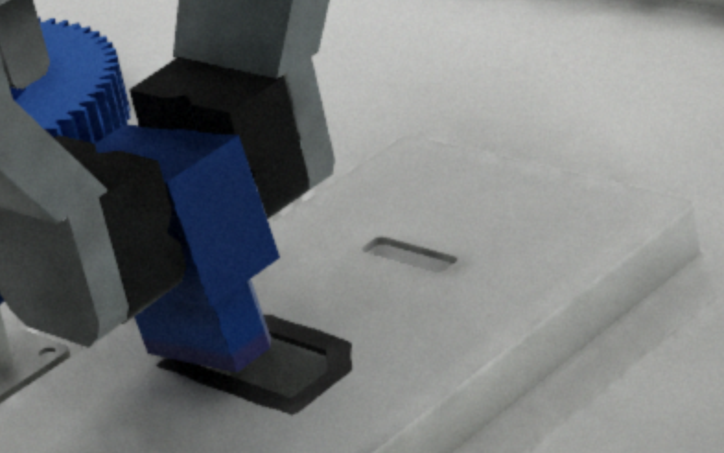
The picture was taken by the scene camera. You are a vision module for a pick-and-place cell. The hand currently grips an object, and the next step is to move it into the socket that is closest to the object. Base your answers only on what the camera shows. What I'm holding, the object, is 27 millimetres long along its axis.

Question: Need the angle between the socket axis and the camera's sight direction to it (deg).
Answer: 59°

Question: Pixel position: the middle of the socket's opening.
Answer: [265, 358]

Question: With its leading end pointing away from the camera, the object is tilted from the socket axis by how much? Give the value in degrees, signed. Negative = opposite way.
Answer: -5

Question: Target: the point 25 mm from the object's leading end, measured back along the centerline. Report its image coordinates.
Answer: [149, 165]

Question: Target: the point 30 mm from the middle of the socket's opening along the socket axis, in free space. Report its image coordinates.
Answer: [213, 142]

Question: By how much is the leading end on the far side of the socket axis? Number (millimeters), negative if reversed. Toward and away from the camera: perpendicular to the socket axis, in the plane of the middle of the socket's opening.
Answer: 1.2

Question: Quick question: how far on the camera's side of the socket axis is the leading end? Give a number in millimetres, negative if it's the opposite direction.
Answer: -1.2

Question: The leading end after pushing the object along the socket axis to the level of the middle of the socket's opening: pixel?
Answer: [218, 364]

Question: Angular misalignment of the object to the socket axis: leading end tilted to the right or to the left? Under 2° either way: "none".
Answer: right

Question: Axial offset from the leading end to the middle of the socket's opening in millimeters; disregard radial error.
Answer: 2.6 mm

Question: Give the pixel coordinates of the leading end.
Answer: [213, 346]

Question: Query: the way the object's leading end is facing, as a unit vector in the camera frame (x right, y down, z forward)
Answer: [0.30, 0.89, 0.34]
